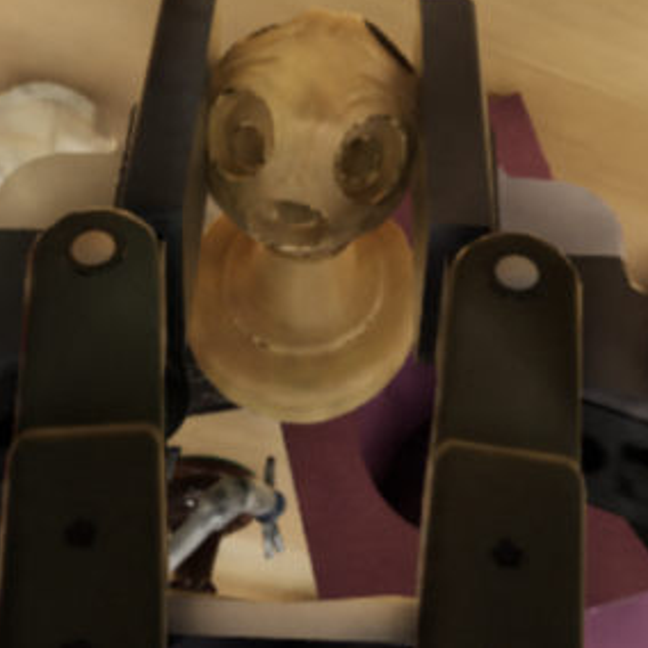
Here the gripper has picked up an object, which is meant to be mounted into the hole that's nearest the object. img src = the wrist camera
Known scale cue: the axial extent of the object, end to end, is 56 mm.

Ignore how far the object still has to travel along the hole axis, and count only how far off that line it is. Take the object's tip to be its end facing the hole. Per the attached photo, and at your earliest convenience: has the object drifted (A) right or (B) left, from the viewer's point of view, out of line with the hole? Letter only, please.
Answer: B

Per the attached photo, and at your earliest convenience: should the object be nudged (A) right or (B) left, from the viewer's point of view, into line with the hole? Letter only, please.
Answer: A

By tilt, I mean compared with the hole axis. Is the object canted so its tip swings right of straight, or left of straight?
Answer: Left

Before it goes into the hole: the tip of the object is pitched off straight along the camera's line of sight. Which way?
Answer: Away from the lens
